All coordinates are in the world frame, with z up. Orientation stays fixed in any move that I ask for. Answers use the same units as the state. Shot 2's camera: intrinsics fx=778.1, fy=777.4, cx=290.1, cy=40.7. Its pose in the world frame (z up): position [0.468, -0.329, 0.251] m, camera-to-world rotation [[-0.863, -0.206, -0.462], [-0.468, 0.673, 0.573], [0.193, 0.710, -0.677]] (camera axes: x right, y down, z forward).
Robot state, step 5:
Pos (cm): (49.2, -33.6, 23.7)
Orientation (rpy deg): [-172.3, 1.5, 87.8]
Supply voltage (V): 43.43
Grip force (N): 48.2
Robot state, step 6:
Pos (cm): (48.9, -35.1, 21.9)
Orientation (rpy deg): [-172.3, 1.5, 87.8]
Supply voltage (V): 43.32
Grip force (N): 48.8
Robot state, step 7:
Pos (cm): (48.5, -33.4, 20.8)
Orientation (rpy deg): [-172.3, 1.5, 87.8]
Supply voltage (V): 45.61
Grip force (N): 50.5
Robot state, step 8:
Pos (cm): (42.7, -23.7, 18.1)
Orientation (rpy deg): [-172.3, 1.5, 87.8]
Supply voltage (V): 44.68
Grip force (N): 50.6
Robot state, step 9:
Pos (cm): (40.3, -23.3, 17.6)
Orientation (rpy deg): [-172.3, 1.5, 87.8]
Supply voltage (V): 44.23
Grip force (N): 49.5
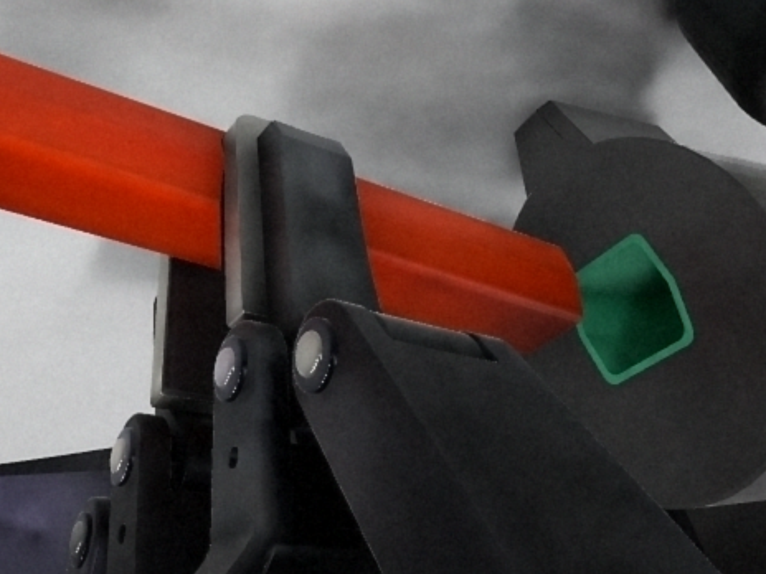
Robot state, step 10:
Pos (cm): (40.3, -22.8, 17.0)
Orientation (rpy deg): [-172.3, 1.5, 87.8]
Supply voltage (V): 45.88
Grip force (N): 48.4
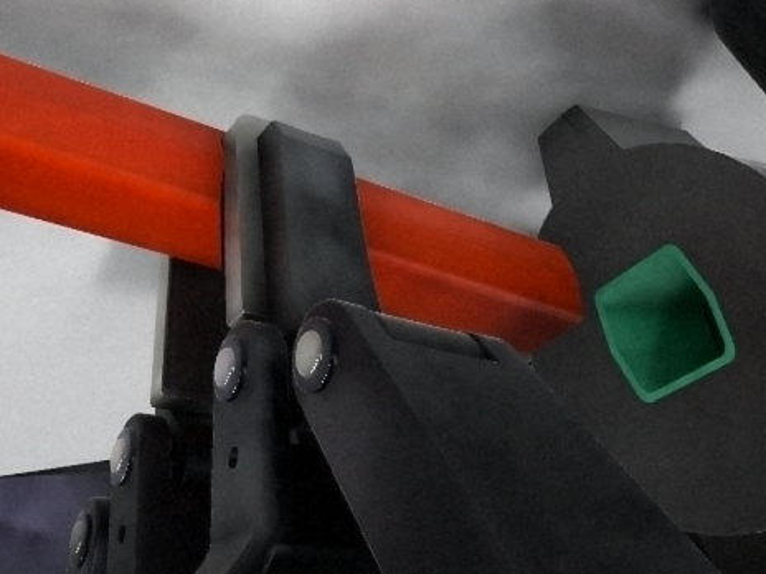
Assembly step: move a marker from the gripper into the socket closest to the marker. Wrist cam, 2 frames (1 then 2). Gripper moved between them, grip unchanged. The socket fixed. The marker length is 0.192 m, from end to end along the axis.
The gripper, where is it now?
(40.3, -22.8, 17.0)
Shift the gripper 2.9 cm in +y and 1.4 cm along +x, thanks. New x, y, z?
(41.7, -19.9, 17.0)
